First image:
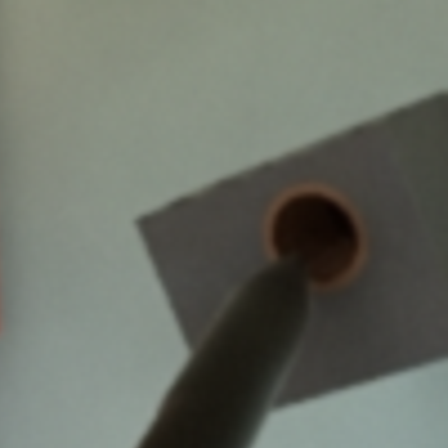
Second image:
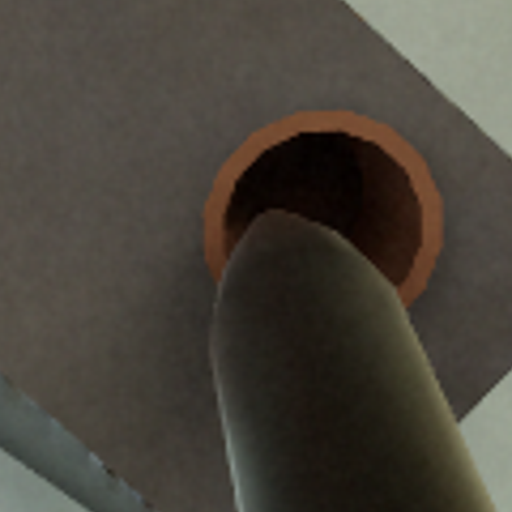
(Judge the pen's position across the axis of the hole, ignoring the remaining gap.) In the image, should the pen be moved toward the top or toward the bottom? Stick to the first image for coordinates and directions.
Top
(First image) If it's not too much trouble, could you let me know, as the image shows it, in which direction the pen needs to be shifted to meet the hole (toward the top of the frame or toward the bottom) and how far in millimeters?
Toward the top of the frame, 3 mm
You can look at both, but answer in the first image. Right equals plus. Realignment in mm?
2 mm
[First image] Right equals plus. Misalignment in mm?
-2 mm
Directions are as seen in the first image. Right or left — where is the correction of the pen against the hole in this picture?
Right
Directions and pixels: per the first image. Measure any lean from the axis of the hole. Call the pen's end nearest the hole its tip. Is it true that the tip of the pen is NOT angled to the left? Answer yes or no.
no
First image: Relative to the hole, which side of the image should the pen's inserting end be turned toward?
Right
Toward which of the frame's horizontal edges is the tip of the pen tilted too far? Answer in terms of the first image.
Toward the top edge
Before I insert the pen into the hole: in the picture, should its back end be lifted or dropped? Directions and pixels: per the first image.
Lifted
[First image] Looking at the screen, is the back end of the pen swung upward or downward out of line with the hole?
downward
